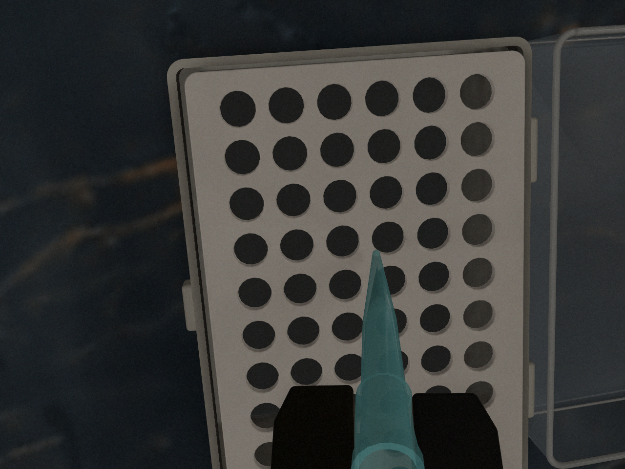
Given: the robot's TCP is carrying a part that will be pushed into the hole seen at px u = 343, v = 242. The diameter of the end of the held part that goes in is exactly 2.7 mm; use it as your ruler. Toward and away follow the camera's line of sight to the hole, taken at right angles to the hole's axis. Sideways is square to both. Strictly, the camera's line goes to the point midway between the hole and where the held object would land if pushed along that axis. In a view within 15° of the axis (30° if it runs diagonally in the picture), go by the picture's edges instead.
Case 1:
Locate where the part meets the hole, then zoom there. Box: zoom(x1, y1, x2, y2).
zoom(280, 170, 450, 340)
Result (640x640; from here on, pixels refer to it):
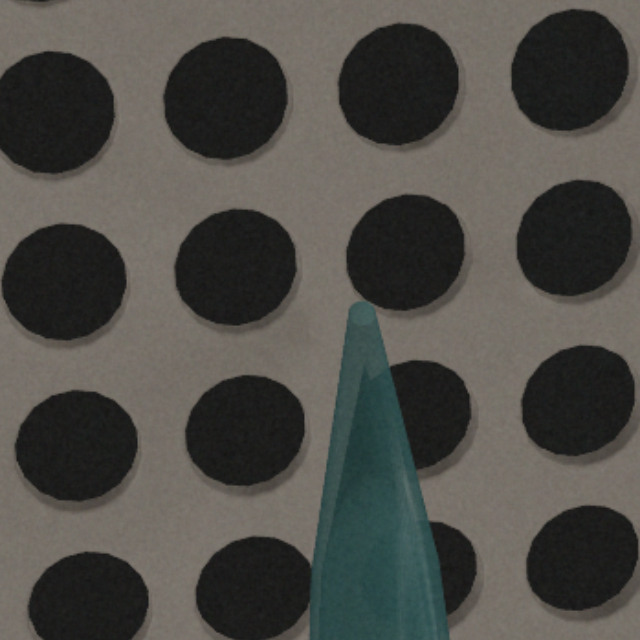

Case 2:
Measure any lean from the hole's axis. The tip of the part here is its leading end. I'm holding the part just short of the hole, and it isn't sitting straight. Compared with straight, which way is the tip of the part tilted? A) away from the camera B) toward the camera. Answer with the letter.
B

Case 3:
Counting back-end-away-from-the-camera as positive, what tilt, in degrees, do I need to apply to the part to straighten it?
-3 degrees

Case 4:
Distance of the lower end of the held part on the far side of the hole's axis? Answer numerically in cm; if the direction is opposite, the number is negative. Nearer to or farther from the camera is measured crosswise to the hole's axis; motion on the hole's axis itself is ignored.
0.50

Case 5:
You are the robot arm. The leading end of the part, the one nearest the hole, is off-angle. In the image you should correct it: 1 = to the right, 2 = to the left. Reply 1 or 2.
2

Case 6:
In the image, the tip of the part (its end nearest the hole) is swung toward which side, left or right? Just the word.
right
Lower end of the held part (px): [361, 313]
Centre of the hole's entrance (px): [238, 272]
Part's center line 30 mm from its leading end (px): [375, 560]
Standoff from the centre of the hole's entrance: 0.41 cm
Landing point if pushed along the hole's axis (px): [350, 295]
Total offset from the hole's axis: 0.71 cm
